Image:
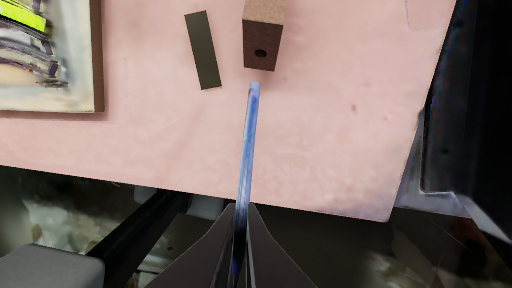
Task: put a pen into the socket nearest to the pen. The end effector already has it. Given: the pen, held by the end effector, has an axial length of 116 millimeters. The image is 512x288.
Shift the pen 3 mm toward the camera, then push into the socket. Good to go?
No. Tilt the pen's rear end 2.9° left and 4.3° away from the camera, pivoting on its leading end. Then make that move, and push it straight in.
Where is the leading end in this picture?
[254, 84]
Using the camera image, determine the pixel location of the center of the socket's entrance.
[260, 53]
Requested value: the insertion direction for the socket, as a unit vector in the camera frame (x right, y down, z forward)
[0.14, -0.95, 0.27]
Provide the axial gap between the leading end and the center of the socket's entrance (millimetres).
22
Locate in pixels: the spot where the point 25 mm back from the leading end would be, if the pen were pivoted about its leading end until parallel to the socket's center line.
[249, 119]
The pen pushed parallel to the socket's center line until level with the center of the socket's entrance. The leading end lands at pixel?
[259, 56]
